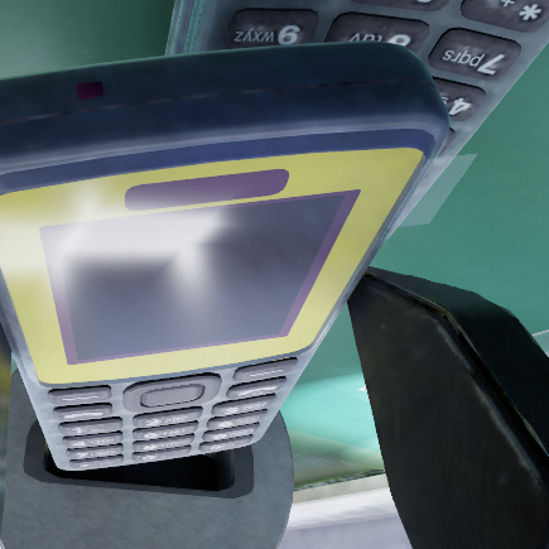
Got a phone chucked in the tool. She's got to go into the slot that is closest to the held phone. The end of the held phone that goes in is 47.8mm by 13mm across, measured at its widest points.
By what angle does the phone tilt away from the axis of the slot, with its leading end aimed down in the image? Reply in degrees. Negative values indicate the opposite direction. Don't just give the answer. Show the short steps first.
Leading end at [155, 439]
50 mm back along its center line: [165, 367]
If it were straight, that would be at [188, 369]
The difference has a component of 1.8 px up in the image
At about 5.41 px/mm, that's 1.8 / 5.41 = 0.3 mm
Its tail end leans asin(0.3 / 50) = 0° that way
So: 0
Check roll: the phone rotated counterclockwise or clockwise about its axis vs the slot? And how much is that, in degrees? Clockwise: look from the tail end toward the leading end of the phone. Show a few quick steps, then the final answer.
Across its leading end, its midline runs from [80, 450] to [229, 429]
Matched to the slot, that would run from [80, 434] to [231, 444]
So it's rolled about 12° counterclockwise
So: counterclockwise, 12°
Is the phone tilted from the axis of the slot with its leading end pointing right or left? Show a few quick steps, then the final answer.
Leading end at [155, 439]
50 mm back along its center line: [165, 367]
If it were straight, that would be at [188, 369]
The difference has a component of 23.3 px left
At about 5.57 px/mm, that's 23.3 / 5.57 = 4.2 mm
Its tail end leans asin(4.2 / 50) = 5° that way, so its leading end points right
So: right
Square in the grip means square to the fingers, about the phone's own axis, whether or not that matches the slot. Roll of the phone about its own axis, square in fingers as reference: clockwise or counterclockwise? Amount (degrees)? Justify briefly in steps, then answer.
Across its leading end, its midline runs from [80, 450] to [229, 429]
Square in the fingers, that would run from [79, 440] to [231, 438]
So it's rolled about 8° counterclockwise
So: counterclockwise, 8°
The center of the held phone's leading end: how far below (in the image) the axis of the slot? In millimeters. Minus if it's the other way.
+0.1
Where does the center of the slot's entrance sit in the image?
[140, 455]
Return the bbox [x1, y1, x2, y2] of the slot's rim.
[43, 421, 234, 491]
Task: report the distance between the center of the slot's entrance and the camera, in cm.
19.4 cm
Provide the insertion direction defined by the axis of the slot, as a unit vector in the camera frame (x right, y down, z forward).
[-0.09, 0.50, 0.86]
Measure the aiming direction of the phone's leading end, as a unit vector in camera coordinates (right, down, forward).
[-0.01, 0.51, 0.86]
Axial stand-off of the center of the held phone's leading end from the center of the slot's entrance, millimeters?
Hard to tell when looking along the axis: roughly 7 to 27 mm. A look from the side would settle it.
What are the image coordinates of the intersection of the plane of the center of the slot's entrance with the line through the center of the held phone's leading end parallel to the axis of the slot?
[147, 455]
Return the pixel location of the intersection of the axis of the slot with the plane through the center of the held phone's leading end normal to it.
[147, 438]
